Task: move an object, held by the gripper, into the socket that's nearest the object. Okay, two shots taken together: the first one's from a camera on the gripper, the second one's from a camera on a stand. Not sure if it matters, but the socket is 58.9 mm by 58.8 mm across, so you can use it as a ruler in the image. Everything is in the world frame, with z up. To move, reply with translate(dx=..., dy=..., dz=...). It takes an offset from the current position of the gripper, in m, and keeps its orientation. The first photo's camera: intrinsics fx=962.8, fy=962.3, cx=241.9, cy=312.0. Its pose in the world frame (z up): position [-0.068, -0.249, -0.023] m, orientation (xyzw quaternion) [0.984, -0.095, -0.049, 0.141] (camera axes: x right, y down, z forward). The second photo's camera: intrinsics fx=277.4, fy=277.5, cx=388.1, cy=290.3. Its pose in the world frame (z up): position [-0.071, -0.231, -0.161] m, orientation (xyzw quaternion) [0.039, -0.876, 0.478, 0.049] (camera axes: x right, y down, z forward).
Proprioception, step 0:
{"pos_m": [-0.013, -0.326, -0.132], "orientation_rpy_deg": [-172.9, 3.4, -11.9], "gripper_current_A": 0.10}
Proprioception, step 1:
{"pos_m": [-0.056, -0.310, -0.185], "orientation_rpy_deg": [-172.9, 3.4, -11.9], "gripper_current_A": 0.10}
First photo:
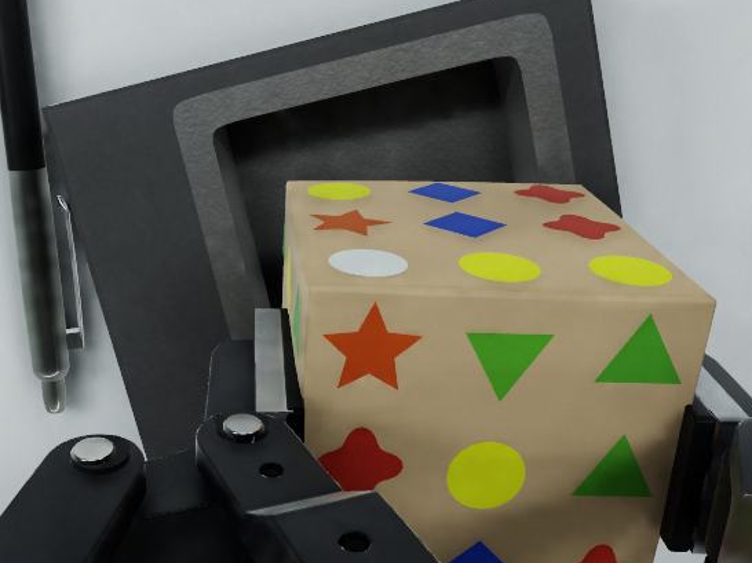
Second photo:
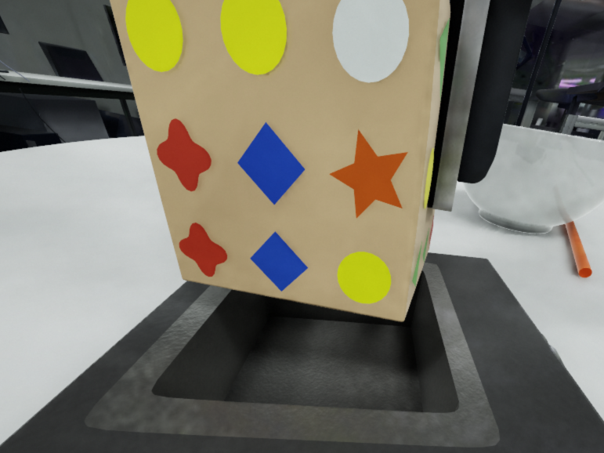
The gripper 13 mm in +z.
translate(dx=0.000, dy=0.000, dz=0.013)
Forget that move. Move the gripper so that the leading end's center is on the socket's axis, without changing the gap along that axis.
translate(dx=-0.003, dy=0.014, dz=0.000)
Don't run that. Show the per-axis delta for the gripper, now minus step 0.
[-0.043, 0.016, -0.053]
